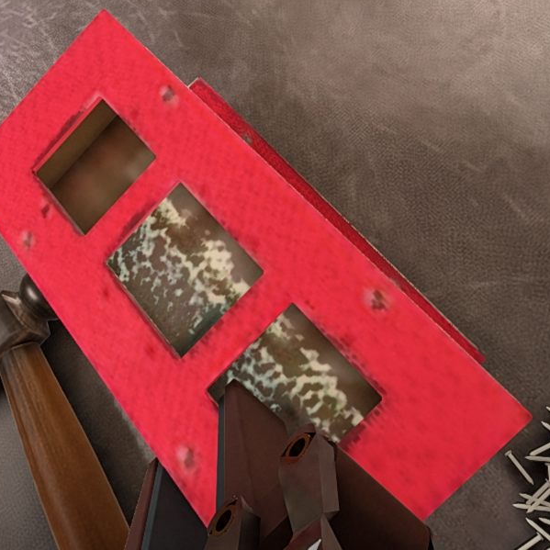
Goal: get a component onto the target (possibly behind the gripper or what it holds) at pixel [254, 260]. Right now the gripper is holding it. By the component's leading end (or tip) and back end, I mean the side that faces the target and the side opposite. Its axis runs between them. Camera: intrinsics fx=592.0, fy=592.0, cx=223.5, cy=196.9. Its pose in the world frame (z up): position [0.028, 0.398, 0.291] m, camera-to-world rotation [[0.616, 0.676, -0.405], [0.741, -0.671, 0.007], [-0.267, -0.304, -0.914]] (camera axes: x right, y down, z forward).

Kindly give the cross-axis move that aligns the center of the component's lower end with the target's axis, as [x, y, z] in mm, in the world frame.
[-12.7, 11.0, 0.0]
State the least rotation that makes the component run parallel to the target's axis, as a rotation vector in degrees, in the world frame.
[-7, 1, 0]
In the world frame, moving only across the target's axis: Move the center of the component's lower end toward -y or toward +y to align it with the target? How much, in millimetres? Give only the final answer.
11 mm +y
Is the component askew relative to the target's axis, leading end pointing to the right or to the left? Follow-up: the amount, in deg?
6.0° right
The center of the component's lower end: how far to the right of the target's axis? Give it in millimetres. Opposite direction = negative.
0
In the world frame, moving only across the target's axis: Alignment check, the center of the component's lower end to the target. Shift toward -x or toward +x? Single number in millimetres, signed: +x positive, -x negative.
-13
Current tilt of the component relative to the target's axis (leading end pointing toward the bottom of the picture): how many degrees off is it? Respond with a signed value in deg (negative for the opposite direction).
-4.2
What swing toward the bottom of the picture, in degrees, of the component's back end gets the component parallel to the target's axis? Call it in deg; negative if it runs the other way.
-4.2
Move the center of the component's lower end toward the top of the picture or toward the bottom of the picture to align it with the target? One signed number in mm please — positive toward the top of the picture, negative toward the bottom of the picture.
17
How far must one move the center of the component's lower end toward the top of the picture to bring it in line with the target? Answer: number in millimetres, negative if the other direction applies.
17
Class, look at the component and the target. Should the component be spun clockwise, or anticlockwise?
clockwise
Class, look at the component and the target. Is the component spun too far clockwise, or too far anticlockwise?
anticlockwise
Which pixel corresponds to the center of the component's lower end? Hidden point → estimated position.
(225, 279)
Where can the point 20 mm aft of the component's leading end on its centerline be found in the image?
(203, 273)
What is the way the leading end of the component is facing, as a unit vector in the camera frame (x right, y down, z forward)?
[0.36, 0.22, 0.90]
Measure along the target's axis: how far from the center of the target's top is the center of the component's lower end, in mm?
47 mm
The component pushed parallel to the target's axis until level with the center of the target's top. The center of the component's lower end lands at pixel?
(254, 298)
